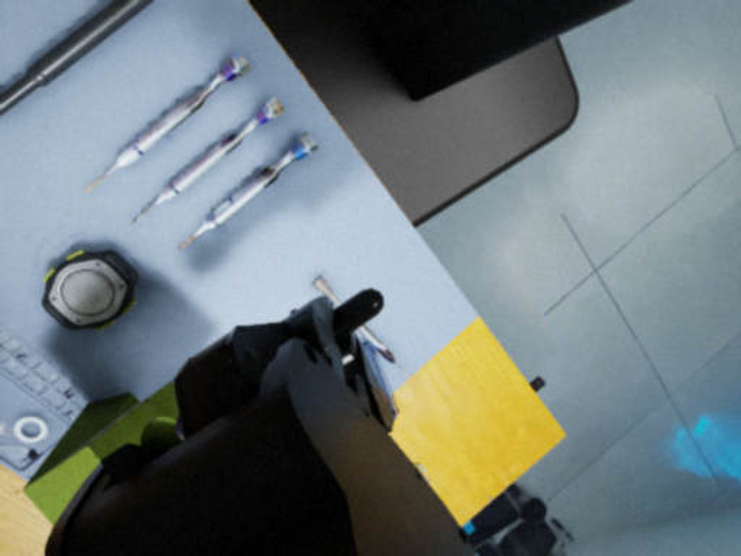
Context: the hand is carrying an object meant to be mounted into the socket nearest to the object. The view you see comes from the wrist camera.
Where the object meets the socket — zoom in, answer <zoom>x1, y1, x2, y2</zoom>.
<zoom>70, 370, 220, 520</zoom>
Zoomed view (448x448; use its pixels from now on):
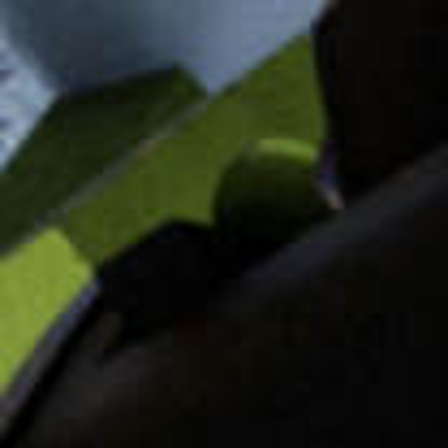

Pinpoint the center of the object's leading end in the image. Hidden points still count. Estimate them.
(332, 183)

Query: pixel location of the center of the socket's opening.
(283, 211)

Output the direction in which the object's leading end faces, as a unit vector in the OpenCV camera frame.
[-0.82, 0.57, 0.03]

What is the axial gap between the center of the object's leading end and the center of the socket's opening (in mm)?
12 mm

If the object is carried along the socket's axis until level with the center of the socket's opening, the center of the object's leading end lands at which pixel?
(282, 213)

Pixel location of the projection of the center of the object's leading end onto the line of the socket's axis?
(333, 181)

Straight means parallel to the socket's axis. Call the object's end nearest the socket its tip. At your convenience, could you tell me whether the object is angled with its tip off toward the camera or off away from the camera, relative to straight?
Toward

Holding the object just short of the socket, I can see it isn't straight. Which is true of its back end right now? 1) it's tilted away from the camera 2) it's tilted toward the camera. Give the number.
1
